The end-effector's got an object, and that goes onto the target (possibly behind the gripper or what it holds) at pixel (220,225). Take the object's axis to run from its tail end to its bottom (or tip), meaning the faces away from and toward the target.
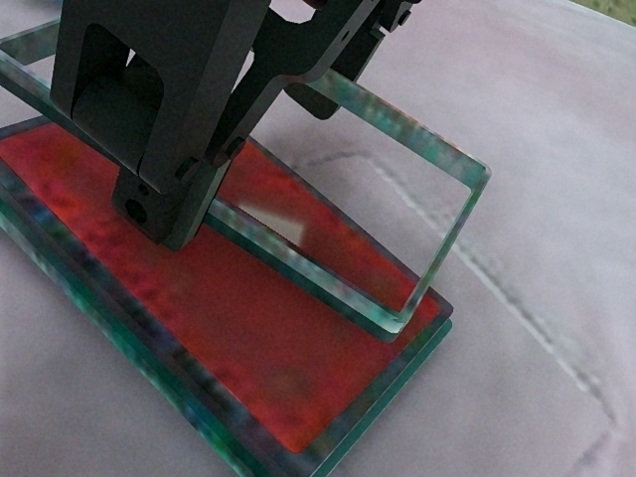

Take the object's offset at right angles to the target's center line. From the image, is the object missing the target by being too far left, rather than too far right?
No
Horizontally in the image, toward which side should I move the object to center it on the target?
The left.
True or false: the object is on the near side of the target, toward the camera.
False
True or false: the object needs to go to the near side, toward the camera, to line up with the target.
True
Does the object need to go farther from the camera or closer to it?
Closer to the camera, by 30.3 mm.
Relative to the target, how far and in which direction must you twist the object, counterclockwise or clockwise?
Twist it 10° clockwise.
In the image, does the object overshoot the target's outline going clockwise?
No.
